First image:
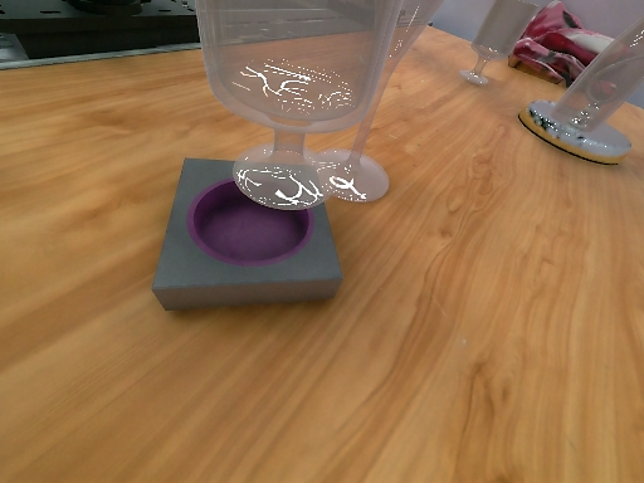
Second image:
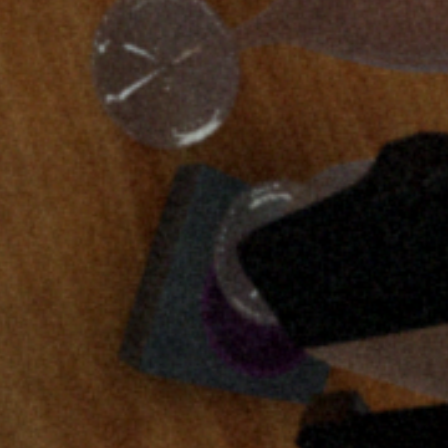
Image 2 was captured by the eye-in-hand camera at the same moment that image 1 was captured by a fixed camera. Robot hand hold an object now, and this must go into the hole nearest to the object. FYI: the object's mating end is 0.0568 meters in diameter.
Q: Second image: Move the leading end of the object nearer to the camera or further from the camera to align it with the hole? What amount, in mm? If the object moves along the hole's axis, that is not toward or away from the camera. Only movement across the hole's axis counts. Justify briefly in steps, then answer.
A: The second image: leading end at (276, 252), hole at (272, 300)
The first image: leading end at (286, 176), hole at (254, 214)
Let g be the gap along the axis, d the offset away from the second image's camera, and s the offset downward in the second image
s ≈ -19.5 mm
In the second image it looks -3.0 mm out along the axis: 0.6 g + 0.8 d + 0.05 s = -3.0
In the first image it looks 21.8 mm out along the axis: 0.69 g - 0.72 d - 0.08 s = 21.8
Solving: g = 15.0 mm, d = -13.8 mm
Answer: 13.8 mm further
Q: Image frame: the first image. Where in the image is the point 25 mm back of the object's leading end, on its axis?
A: (289, 134)
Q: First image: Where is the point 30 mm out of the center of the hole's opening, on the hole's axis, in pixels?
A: (253, 169)
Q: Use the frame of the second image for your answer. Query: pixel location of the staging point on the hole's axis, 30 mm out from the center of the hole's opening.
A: (318, 310)
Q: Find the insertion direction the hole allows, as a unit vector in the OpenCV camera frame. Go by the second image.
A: [-0.61, 0.12, 0.78]
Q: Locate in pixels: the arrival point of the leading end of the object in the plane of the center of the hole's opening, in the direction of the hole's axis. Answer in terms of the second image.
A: (254, 249)
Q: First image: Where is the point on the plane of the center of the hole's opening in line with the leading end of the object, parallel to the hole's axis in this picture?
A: (284, 196)
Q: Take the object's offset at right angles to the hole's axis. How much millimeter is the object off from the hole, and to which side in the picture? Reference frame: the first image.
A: 16.6 mm to the right
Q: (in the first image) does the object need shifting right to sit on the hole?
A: no
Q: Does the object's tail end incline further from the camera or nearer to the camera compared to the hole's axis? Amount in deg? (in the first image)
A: 1° further
